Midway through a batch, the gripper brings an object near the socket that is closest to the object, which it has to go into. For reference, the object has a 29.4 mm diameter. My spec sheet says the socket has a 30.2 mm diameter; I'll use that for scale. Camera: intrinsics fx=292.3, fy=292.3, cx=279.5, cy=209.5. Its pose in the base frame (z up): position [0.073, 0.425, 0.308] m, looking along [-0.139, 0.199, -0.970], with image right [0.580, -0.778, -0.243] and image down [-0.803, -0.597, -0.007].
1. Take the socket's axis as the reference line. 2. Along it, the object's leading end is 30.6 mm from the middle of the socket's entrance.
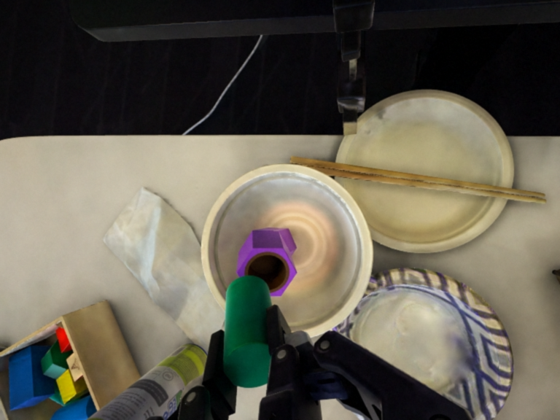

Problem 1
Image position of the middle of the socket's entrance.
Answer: [267, 272]
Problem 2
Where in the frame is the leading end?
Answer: [247, 293]
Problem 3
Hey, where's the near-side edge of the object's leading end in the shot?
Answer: [246, 275]
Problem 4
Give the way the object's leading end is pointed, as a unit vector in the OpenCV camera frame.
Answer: [-0.15, -0.34, 0.93]
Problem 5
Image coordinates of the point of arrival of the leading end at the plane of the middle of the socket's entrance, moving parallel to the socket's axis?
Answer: [248, 273]
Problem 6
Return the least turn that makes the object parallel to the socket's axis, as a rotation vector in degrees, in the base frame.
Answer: [-6, 3, 1]
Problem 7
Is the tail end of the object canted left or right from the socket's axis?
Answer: right
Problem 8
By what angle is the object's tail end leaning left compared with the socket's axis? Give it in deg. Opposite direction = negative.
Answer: -3
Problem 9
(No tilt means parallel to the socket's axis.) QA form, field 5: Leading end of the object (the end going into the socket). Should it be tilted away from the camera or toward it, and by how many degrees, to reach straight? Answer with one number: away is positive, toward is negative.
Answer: 6°
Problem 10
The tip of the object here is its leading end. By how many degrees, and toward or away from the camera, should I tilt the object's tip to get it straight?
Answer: 6 degrees, away from the camera.
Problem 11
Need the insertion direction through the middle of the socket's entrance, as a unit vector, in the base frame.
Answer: [0.00, 0.40, -0.91]
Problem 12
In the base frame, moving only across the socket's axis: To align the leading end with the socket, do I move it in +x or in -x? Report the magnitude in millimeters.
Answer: +x, 8.6 mm
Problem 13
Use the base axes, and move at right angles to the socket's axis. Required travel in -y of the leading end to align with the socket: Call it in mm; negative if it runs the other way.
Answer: 10.8
